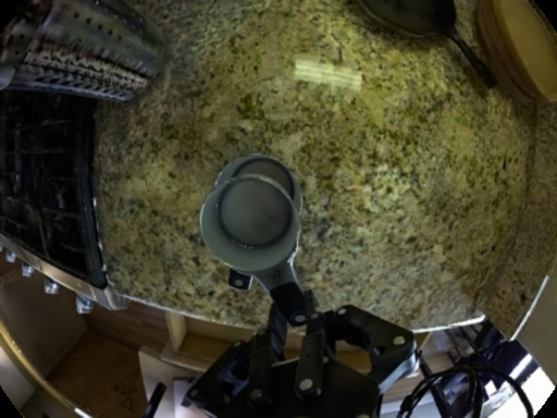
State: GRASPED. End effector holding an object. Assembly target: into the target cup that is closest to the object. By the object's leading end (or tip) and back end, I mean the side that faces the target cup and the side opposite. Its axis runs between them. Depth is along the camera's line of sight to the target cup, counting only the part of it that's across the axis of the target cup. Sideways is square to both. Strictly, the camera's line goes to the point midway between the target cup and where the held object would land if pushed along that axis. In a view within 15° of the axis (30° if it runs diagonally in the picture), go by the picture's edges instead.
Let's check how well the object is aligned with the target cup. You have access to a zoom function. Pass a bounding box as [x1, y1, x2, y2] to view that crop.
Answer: [160, 110, 340, 290]
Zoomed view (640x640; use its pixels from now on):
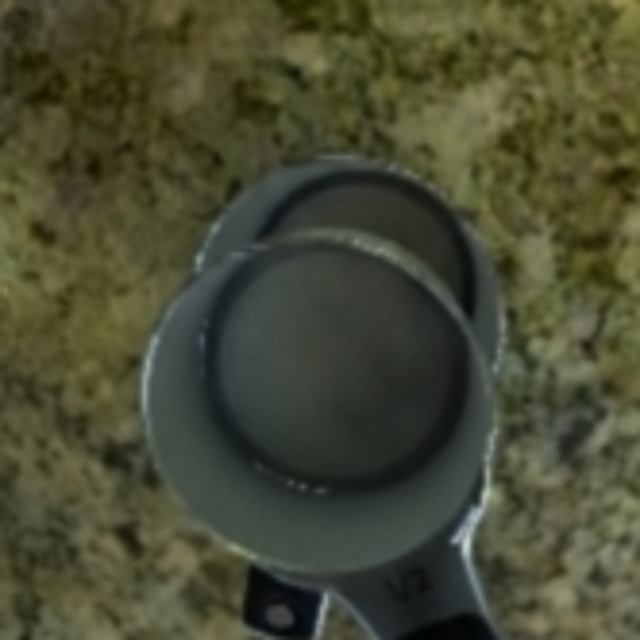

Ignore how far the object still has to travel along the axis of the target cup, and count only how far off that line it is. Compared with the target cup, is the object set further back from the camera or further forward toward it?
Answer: Further back

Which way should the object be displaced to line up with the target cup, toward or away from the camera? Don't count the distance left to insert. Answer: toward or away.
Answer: toward

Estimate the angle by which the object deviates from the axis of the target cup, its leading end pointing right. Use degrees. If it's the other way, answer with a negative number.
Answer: -1

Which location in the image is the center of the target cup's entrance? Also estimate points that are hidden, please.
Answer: (341, 319)

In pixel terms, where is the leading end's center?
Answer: (332, 368)

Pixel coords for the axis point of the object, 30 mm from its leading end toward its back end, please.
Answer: (314, 411)

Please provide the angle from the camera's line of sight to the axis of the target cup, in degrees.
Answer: 15°

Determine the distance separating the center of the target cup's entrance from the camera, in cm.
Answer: 21.5 cm

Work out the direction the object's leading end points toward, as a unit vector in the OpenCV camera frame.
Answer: [0.02, -0.27, 0.96]

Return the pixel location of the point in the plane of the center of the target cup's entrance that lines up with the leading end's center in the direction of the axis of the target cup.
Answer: (346, 339)

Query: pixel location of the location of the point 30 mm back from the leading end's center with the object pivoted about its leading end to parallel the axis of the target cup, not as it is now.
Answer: (312, 410)
